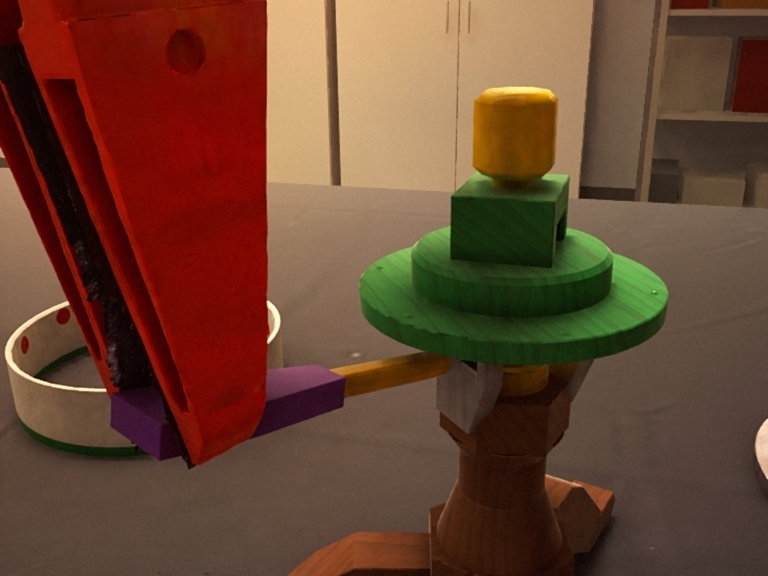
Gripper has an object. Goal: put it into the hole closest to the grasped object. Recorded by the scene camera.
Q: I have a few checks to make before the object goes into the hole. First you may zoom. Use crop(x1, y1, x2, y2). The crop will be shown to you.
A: crop(300, 220, 530, 450)
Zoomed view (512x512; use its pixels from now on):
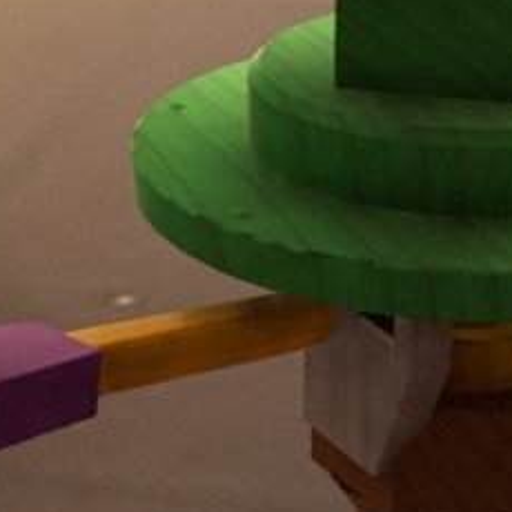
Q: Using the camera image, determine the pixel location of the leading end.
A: [327, 313]
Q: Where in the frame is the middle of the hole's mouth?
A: [374, 302]
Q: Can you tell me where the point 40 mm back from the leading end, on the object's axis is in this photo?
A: [11, 379]
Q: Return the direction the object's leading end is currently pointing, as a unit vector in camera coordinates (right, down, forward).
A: [0.71, -0.07, 0.70]
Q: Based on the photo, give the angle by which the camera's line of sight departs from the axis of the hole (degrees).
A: 59°
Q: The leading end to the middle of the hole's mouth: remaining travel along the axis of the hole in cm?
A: 0.54 cm
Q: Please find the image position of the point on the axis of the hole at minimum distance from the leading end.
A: [329, 314]
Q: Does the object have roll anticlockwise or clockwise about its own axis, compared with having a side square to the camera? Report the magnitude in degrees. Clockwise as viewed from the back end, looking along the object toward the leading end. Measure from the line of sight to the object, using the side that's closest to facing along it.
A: Clockwise, 24°
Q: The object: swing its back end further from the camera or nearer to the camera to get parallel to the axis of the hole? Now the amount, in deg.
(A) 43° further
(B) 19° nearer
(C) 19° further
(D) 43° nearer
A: C
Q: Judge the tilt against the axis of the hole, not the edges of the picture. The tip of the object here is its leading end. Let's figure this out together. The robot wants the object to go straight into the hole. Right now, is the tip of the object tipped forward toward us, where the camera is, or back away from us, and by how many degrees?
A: Back away from us, 19 degrees.
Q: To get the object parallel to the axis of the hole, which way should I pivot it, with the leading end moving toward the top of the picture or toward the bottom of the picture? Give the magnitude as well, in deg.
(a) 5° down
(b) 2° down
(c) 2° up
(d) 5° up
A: c
